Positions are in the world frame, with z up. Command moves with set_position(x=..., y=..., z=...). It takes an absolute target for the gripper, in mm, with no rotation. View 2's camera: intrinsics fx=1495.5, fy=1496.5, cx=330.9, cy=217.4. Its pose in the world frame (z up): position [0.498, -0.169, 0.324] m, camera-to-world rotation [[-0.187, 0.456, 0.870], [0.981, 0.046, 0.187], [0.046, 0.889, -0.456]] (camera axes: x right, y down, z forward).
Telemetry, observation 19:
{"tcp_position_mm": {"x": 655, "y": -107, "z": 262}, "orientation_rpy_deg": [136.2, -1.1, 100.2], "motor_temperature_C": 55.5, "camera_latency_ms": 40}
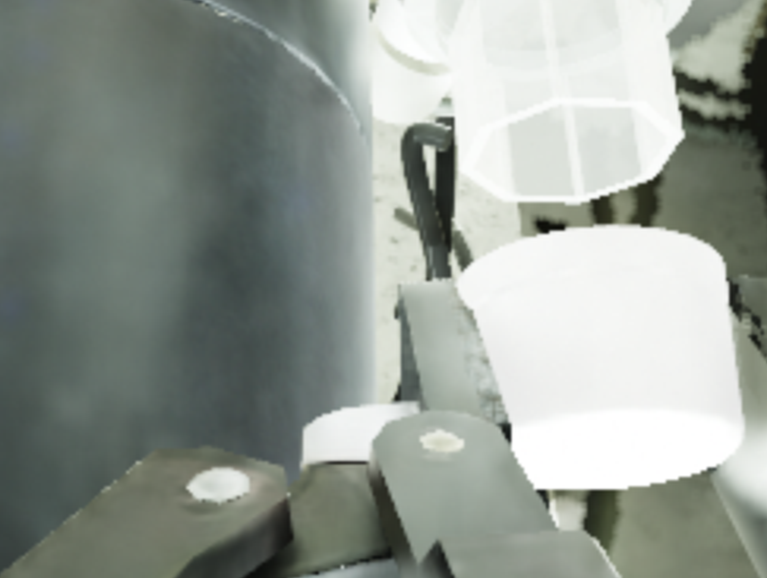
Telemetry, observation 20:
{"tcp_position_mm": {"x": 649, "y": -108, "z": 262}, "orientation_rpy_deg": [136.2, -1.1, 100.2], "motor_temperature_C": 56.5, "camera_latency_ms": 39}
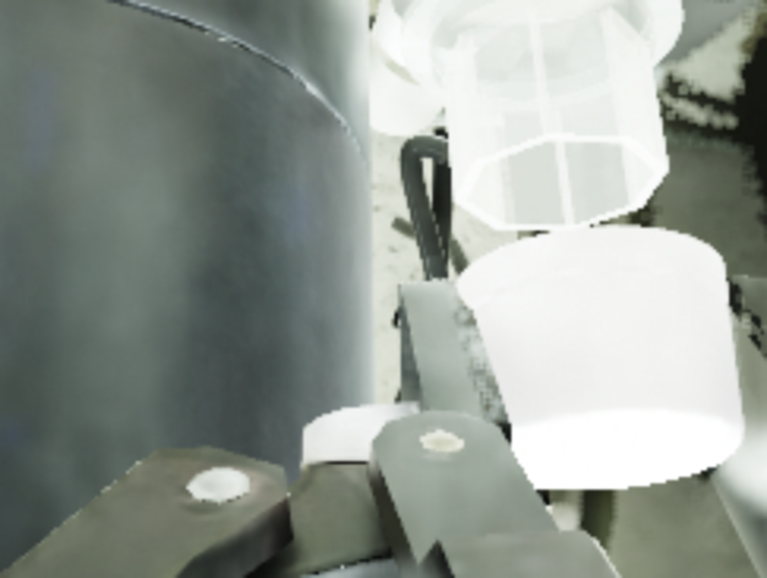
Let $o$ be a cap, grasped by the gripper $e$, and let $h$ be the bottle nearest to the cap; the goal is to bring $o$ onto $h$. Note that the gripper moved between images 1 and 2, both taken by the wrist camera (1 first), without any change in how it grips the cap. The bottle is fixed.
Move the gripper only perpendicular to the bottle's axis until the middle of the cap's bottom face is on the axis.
set_position(x=647, y=-111, z=262)

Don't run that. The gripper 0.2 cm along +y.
set_position(x=649, y=-106, z=262)
